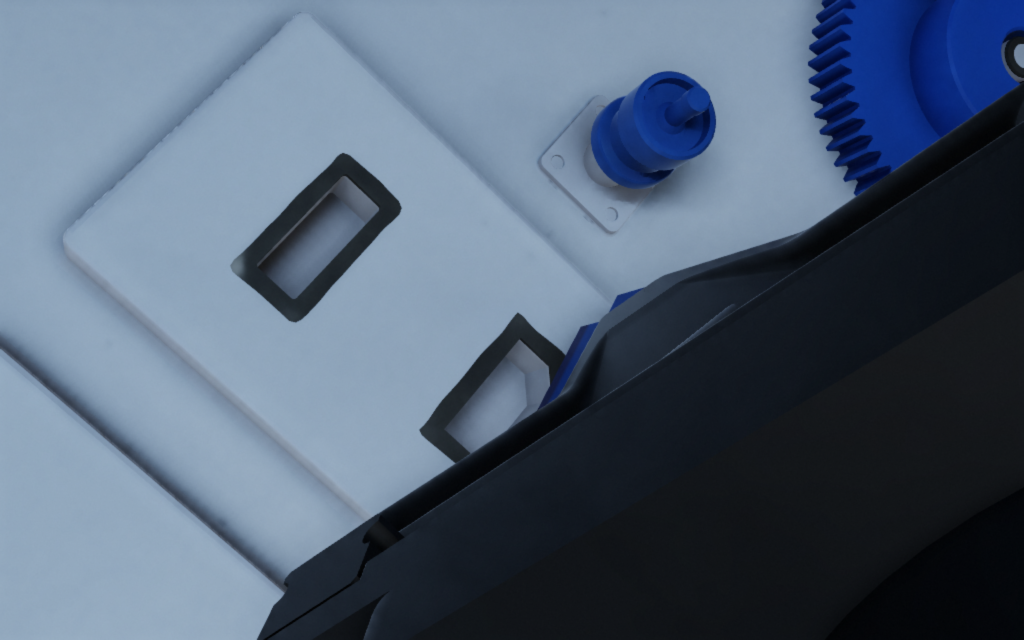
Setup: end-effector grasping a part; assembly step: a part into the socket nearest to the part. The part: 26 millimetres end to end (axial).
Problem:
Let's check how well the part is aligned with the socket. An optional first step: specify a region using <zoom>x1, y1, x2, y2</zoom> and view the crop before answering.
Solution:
<zoom>450, 230, 800, 580</zoom>
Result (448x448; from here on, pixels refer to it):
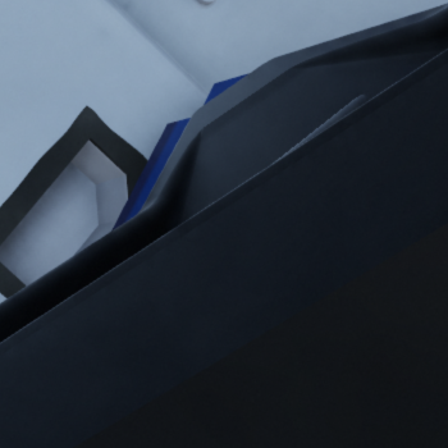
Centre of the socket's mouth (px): (72, 224)
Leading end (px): (162, 199)
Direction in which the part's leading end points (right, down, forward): [-0.52, 0.16, 0.84]
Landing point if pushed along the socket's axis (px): (148, 203)
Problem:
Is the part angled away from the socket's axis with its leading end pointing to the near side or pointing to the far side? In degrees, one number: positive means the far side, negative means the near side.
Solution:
-11
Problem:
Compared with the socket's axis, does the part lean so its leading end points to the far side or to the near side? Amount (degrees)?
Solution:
11° to the near side
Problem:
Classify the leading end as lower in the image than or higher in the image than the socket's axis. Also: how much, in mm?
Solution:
0 mm
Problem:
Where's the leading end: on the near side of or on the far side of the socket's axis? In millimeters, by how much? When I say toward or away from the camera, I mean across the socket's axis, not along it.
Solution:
10 mm to the far side
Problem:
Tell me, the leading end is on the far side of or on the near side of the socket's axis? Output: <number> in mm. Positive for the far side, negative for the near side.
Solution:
10
